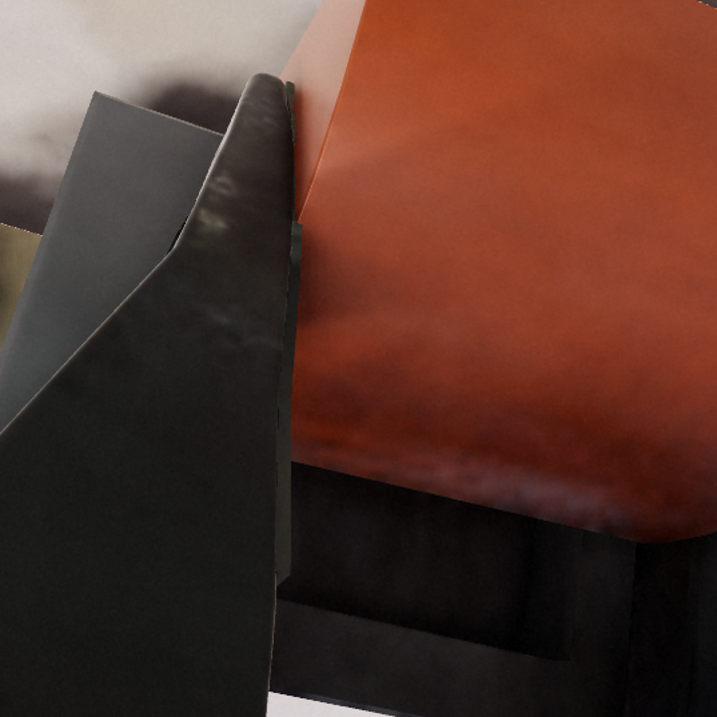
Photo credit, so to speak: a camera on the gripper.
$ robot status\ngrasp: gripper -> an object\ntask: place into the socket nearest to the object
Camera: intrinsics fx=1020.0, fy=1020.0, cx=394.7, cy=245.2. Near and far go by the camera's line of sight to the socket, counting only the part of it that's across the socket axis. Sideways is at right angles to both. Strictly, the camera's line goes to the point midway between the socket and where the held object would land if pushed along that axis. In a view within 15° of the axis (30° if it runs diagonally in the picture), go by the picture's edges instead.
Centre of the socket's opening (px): [380, 427]
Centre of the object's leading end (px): [459, 318]
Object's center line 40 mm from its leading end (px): [666, 198]
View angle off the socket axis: 22°
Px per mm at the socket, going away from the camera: 8.0
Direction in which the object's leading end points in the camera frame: [-0.36, 0.30, 0.89]
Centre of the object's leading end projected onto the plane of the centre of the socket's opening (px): [426, 339]
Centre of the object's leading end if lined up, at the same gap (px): [410, 412]

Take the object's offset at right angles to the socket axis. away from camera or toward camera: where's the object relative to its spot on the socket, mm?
away from camera, 11.0 mm

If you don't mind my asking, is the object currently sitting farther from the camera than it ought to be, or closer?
farther

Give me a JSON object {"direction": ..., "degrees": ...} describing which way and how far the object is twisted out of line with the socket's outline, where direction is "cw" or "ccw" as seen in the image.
{"direction": "ccw", "degrees": 2}

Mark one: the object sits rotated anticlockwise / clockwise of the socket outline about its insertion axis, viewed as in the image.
anticlockwise

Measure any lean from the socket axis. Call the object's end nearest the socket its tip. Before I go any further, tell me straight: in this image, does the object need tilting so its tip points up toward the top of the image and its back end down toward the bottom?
No

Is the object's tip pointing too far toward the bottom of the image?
No
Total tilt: 2°
